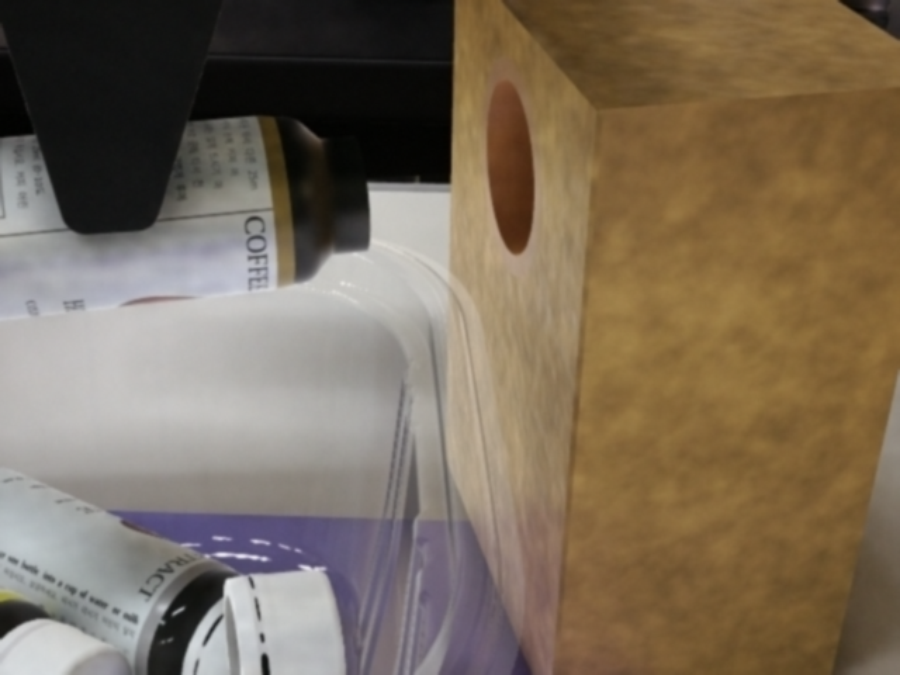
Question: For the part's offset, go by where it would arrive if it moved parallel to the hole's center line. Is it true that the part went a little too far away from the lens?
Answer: No

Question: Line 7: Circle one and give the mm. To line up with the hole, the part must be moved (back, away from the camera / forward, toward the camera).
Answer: Back, away from the camera, 14 mm

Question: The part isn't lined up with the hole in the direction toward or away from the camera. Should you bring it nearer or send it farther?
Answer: Farther

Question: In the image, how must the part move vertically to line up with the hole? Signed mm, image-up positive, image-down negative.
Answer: +2 mm
